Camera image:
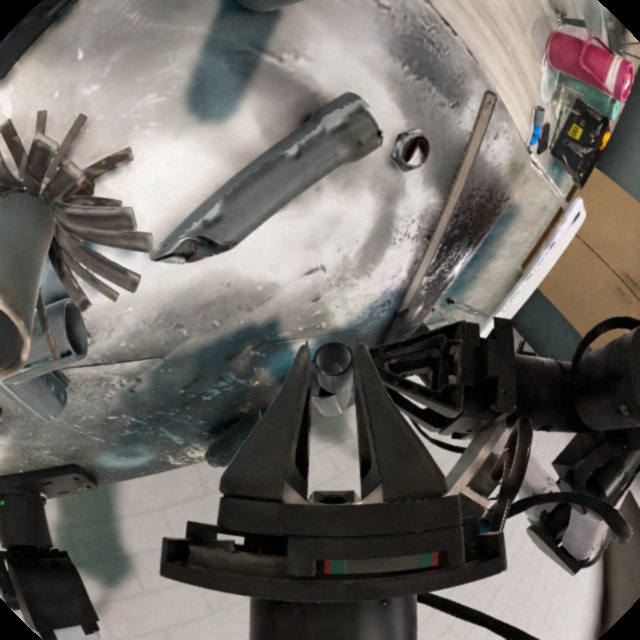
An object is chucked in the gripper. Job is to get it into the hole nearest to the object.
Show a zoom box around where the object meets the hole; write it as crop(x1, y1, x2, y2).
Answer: crop(290, 340, 400, 450)
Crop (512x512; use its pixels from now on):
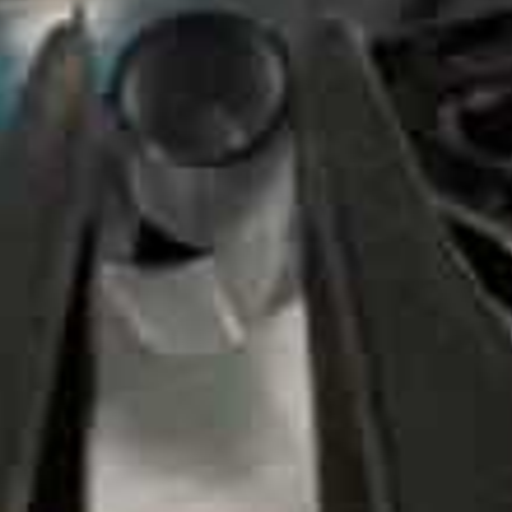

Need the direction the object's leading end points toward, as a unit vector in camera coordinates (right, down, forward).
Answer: [0.09, 0.55, 0.83]

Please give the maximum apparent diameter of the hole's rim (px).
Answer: 189 px

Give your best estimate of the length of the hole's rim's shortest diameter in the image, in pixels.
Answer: 173 px

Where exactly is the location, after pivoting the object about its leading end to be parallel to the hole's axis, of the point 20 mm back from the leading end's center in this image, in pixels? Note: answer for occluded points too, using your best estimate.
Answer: (191, 108)

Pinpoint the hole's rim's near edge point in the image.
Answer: (188, 257)

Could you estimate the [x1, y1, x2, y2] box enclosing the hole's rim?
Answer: [64, 86, 250, 262]

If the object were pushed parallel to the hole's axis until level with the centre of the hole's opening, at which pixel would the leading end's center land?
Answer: (223, 206)

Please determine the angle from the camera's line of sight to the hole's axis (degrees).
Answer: 22°

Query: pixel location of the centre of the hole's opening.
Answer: (156, 172)

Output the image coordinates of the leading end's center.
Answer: (212, 172)

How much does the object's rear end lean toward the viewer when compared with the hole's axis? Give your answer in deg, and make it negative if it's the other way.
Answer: -1

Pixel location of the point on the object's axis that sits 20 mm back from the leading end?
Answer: (203, 99)

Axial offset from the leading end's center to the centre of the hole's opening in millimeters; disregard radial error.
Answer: 12.7 mm

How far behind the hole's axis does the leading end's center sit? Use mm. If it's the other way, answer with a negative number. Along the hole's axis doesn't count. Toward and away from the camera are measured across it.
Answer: -7.5

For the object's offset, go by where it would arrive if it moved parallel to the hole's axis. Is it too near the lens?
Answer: Yes
